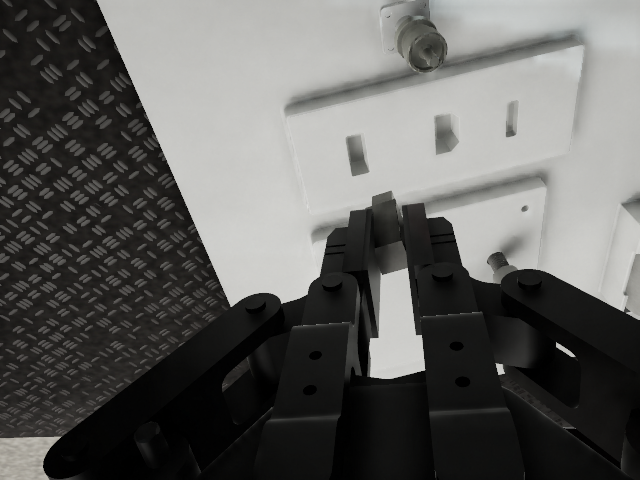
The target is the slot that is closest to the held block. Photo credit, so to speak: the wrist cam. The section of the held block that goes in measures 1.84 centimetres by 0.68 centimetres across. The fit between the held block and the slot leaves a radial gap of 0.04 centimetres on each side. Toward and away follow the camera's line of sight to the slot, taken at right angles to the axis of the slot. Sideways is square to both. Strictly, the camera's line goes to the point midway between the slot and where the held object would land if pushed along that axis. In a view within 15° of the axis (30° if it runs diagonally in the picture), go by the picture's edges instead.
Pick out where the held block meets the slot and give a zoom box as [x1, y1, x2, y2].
[230, 10, 510, 290]
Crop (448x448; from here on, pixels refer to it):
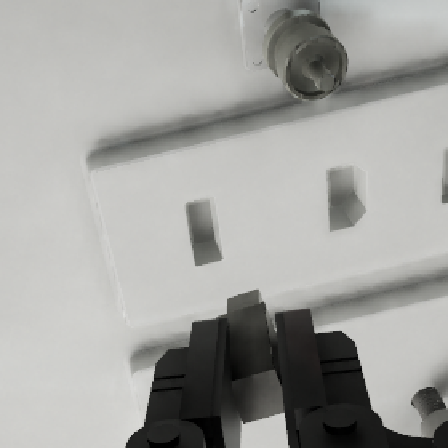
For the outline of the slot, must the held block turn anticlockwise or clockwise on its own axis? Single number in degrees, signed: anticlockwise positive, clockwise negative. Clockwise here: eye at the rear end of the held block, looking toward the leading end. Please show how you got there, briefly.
Across its leading end, its midline runs from (242, 335) to (273, 325)
Matched to the slot, that would run from (241, 332) to (273, 328)
So it's rolled about 12° anticlockwise
Answer: -12
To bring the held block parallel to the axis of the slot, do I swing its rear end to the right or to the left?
Right
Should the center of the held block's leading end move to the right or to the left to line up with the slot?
Left
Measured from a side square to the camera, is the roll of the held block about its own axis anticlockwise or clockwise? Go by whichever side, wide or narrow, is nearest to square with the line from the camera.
Anticlockwise
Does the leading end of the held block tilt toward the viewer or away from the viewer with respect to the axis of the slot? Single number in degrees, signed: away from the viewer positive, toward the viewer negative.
14
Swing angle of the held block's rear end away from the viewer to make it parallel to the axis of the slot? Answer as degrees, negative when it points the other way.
14
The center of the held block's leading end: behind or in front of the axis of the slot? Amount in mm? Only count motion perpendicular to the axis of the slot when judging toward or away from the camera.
In front, 5.1 mm
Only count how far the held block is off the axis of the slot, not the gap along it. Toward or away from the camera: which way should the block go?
Away from the camera
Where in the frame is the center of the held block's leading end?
(257, 330)
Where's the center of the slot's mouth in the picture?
(204, 232)
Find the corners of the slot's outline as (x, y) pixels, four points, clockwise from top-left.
(184, 203), (214, 196), (223, 260), (195, 266)
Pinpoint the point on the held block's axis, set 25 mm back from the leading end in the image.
(258, 395)
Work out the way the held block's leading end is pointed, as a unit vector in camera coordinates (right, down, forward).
[0.10, -0.52, 0.85]
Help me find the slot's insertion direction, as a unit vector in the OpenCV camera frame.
[-0.16, -0.65, 0.75]
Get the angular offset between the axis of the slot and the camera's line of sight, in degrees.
35 degrees
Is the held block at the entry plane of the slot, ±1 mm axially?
No
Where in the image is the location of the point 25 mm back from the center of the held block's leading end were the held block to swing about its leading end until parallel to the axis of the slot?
(290, 412)
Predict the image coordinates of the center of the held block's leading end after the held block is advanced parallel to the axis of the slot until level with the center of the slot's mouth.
(209, 212)
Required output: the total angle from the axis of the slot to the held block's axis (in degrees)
18 degrees
